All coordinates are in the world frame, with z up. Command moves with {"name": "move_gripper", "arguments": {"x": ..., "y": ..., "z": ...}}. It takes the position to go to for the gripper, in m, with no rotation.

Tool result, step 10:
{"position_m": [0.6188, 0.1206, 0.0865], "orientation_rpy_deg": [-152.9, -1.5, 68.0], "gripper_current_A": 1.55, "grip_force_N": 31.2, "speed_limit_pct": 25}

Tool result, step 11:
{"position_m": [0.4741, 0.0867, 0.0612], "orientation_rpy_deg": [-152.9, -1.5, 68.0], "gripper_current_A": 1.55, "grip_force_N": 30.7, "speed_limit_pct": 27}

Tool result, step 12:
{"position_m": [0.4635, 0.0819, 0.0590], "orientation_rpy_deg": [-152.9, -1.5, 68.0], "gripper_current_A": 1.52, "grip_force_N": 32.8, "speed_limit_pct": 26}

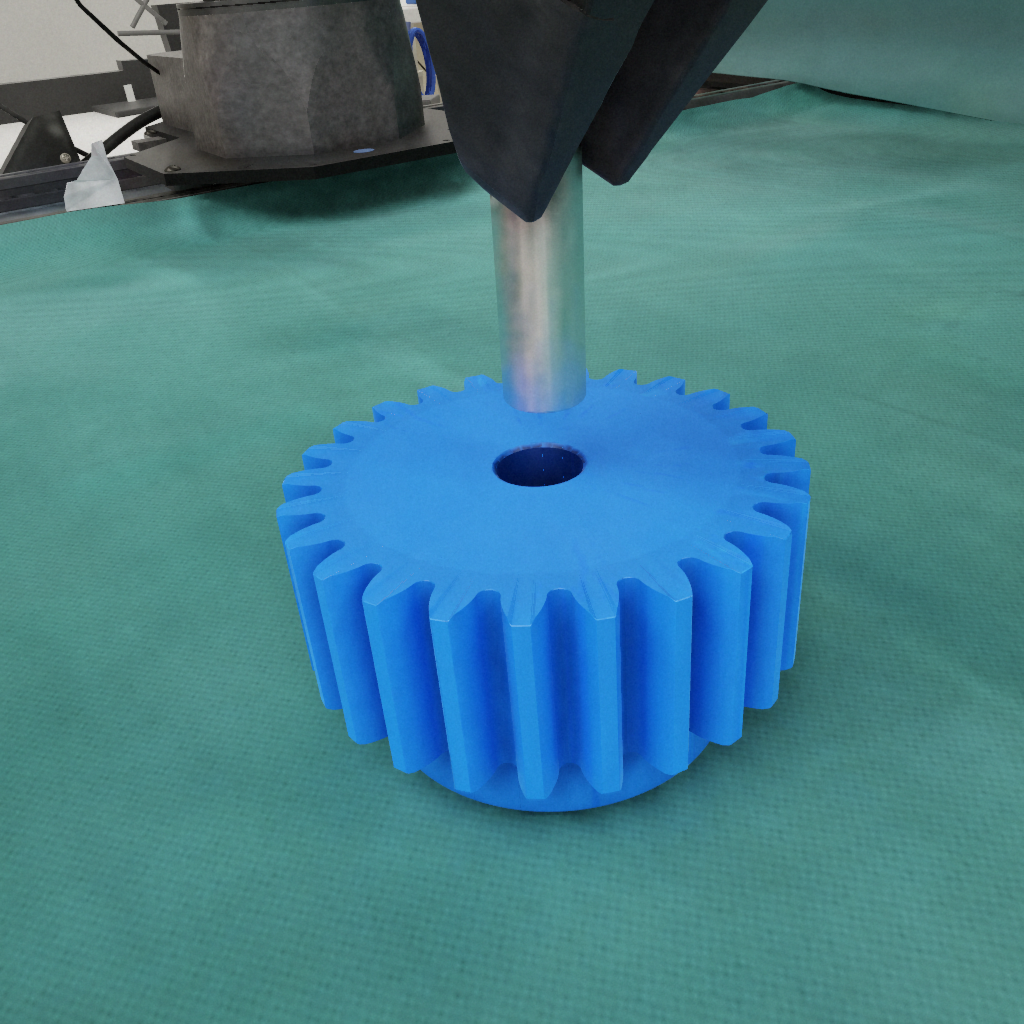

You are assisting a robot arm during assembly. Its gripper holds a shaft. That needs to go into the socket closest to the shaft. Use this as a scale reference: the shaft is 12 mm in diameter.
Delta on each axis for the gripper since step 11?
[-0.0106, -0.0048, -0.0022]
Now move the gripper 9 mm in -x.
{"name": "move_gripper", "arguments": {"x": 0.4545, "y": 0.0819, "z": 0.0590}}
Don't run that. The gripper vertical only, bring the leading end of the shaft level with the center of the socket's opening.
{"name": "move_gripper", "arguments": {"x": 0.4635, "y": 0.0819, "z": 0.0463}}
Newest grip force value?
32.8 N
